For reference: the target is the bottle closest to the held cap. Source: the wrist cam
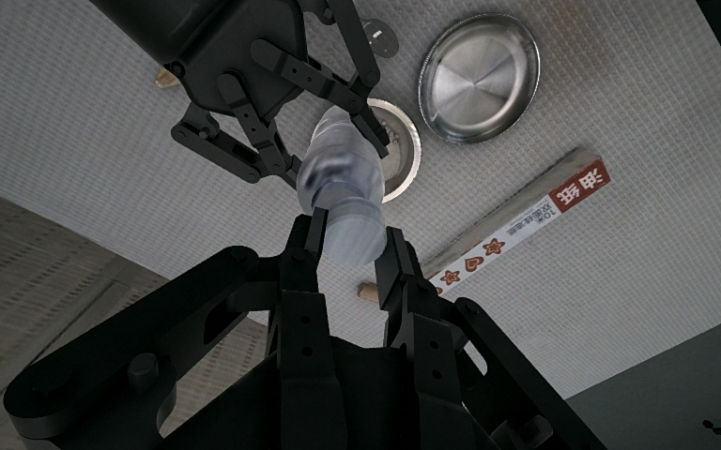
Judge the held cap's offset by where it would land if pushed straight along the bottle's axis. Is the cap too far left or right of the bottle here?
right
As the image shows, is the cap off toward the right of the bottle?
Yes
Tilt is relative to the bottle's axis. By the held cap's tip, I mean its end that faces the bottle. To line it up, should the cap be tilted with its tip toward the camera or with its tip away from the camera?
Tilt it 4° with its tip away from the camera.
